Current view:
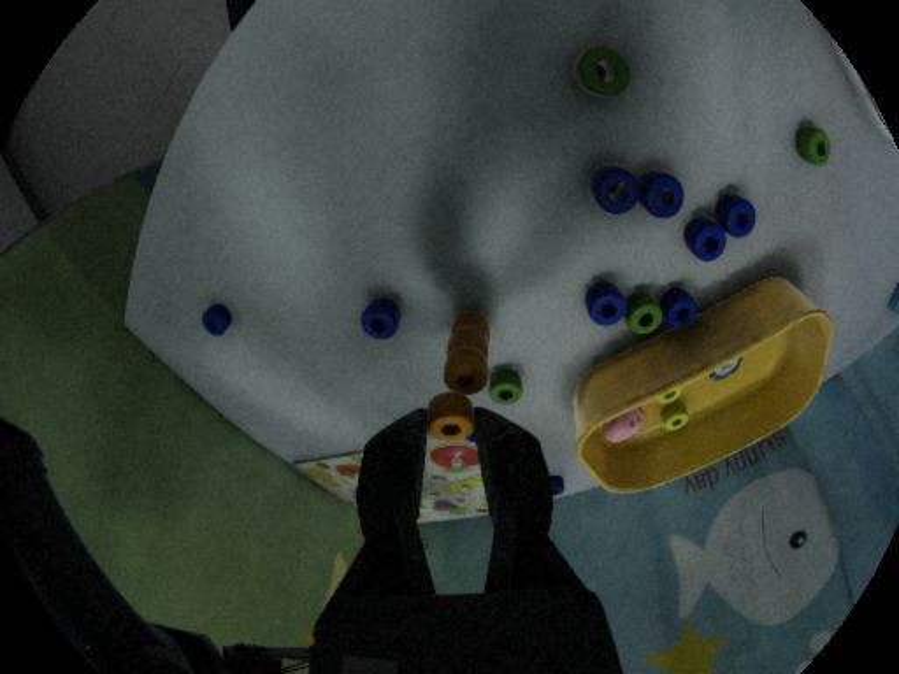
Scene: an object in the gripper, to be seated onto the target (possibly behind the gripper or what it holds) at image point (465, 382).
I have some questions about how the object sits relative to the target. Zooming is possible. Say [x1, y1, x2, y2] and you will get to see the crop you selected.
[350, 310, 530, 490]
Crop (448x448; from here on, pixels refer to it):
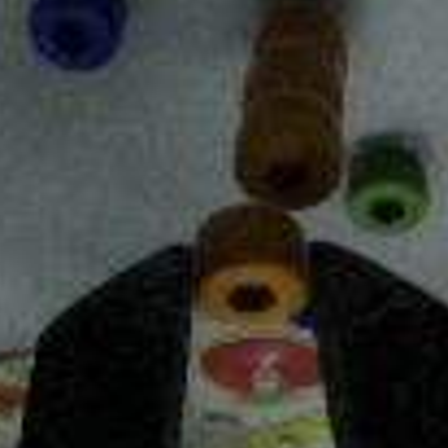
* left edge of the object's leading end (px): (195, 234)

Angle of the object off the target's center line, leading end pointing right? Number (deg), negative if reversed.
-7
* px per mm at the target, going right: 4.0
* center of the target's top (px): (286, 178)

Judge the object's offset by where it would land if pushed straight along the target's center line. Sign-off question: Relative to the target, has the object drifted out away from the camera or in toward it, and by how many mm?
Out away from the camera, 9 mm

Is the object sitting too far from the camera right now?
Yes
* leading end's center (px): (249, 235)
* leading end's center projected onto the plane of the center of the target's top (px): (254, 200)

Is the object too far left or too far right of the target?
left

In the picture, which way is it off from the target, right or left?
left

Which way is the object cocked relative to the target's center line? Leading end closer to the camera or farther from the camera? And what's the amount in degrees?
1 deg farther
